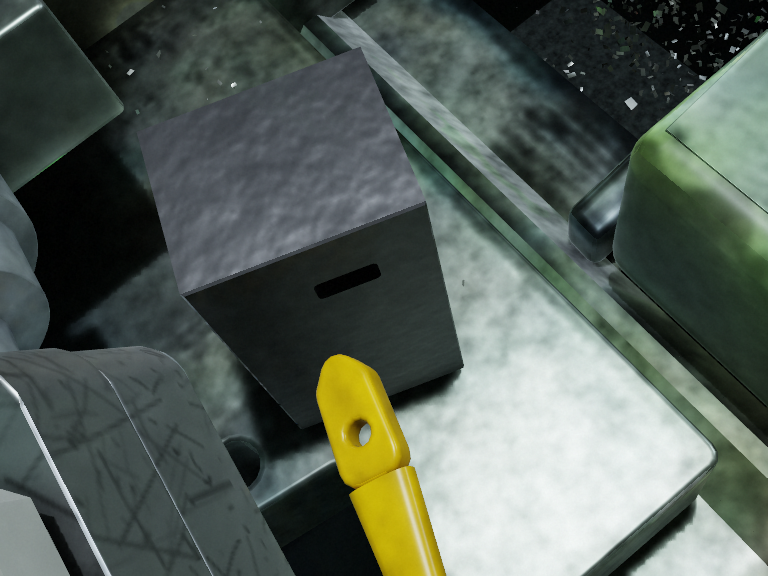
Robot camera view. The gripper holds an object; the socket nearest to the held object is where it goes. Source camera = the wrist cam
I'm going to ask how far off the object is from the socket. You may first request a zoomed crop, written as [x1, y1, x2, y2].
[100, 106, 570, 576]
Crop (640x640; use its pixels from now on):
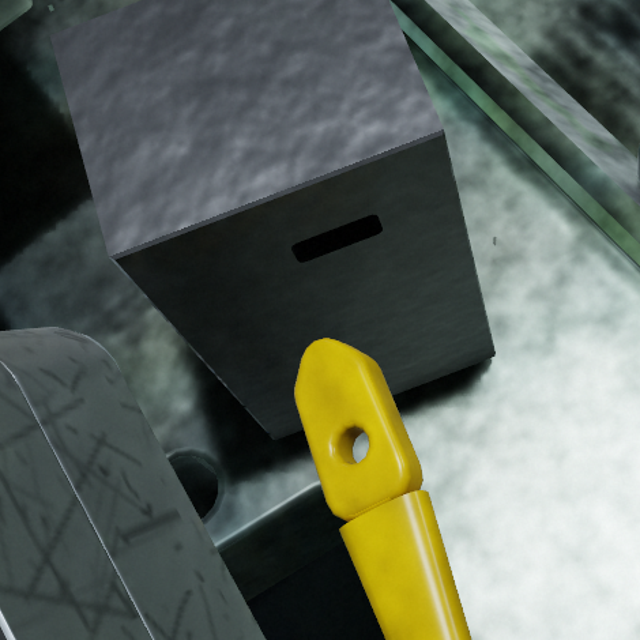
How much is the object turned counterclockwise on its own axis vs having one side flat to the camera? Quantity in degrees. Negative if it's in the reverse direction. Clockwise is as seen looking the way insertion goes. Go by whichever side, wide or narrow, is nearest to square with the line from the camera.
24
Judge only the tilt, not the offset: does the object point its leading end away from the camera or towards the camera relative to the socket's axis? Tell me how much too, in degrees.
0 deg
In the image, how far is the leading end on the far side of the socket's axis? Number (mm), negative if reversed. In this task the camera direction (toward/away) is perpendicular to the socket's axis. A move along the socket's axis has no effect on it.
-1.7
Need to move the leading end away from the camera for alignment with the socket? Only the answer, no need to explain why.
Yes
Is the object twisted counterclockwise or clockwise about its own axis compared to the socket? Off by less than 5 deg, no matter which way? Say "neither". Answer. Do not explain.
Counterclockwise
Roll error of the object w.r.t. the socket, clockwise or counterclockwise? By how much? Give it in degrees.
19 deg counterclockwise
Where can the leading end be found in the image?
[323, 343]
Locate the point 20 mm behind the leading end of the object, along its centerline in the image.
[367, 465]
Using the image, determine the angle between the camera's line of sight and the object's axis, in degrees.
68
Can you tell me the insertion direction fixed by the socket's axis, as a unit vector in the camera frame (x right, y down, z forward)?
[-0.32, -0.84, 0.43]
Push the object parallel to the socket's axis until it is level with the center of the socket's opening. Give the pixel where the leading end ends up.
[291, 249]
